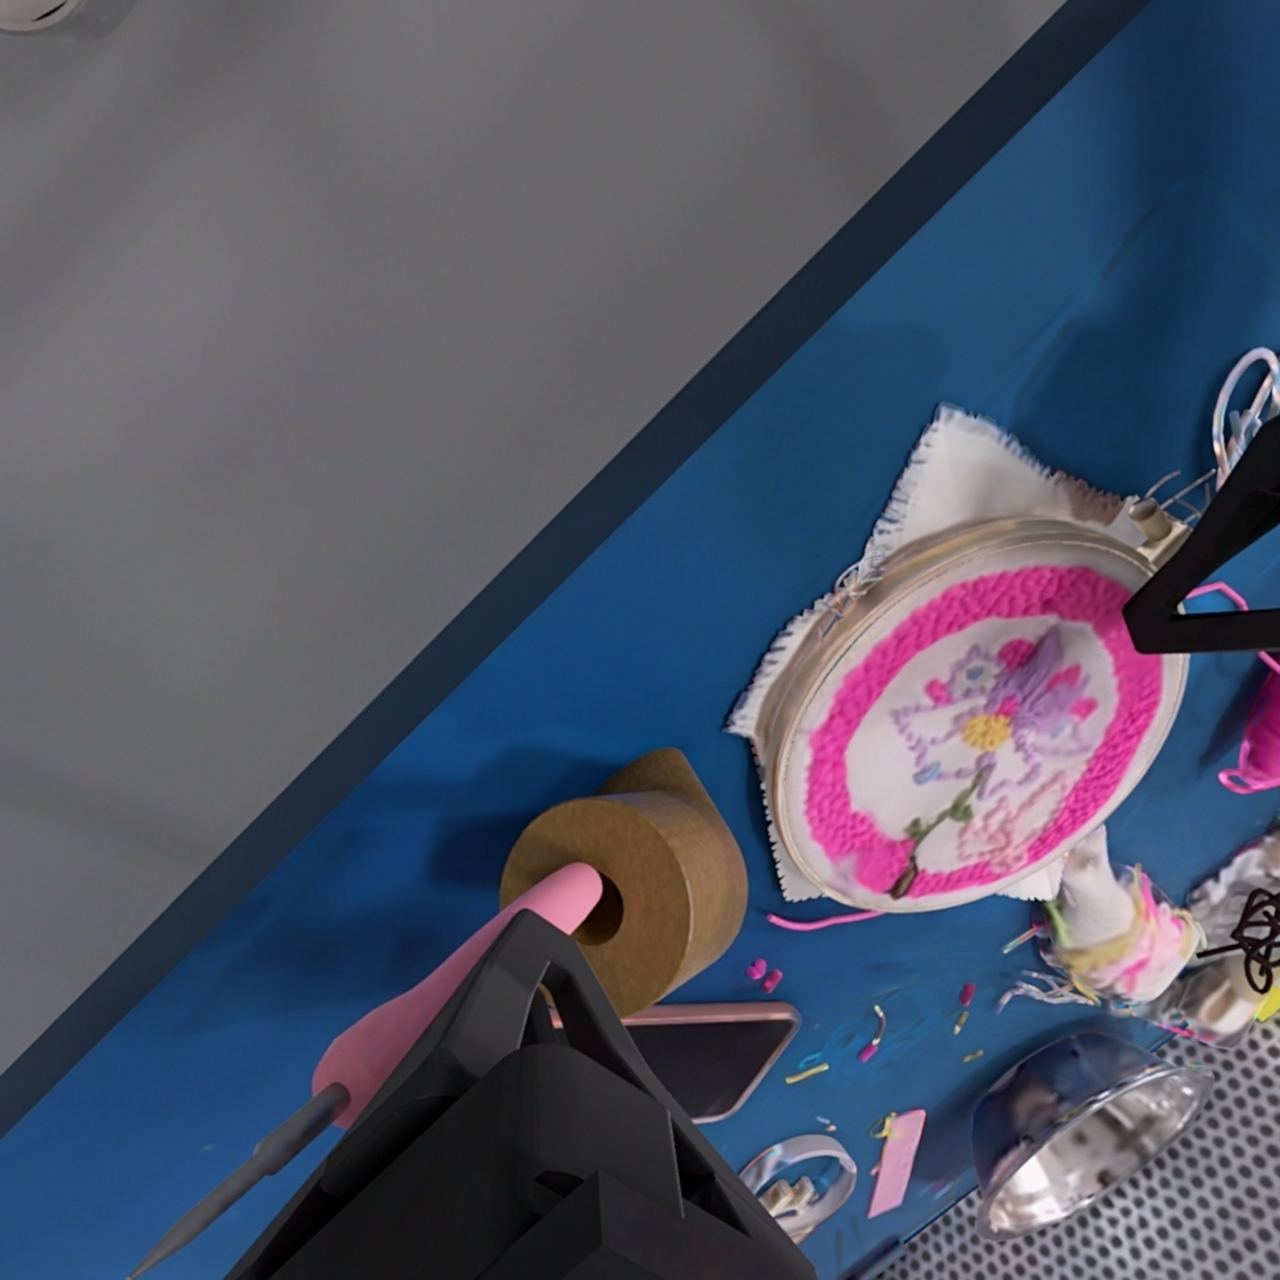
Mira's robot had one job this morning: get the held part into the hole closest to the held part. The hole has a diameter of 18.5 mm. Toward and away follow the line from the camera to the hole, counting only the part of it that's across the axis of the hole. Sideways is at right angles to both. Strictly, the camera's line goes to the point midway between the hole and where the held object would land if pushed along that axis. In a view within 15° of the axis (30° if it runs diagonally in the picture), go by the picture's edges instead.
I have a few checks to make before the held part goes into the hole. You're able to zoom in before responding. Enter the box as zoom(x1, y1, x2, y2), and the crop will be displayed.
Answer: zoom(450, 780, 680, 1010)
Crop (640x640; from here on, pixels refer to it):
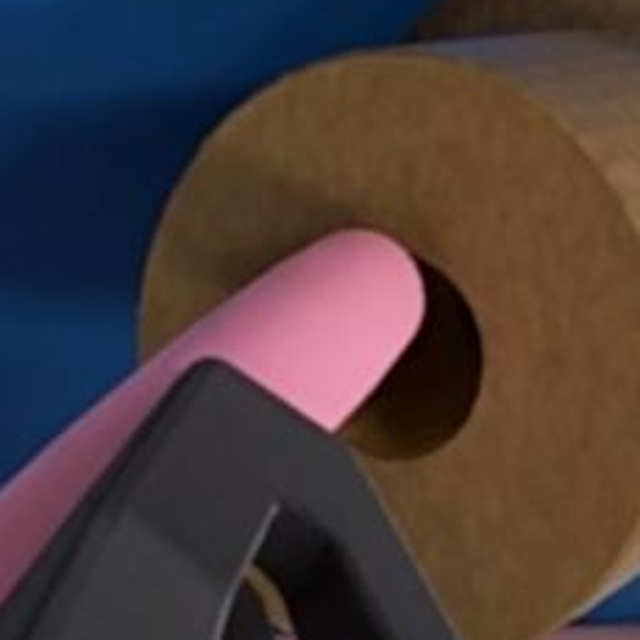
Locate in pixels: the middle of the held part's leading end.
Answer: (366,290)
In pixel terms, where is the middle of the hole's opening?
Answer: (390,355)
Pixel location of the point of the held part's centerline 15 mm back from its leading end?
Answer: (306,342)
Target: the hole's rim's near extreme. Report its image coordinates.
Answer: (479,326)
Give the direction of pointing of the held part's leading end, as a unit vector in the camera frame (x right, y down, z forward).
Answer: [0.27, -0.02, 0.96]
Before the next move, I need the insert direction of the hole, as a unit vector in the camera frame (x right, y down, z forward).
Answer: [0.40, 0.12, 0.91]
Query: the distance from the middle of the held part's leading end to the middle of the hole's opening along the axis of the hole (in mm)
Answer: 3.2
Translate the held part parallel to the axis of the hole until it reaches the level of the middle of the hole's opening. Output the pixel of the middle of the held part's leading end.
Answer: (382,285)
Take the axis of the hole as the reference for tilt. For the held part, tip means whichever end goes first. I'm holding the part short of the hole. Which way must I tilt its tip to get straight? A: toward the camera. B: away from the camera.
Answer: A
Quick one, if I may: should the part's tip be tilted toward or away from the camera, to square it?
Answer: Toward
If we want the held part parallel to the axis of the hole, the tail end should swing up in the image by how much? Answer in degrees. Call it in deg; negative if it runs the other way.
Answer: 10
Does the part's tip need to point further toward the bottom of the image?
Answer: Yes
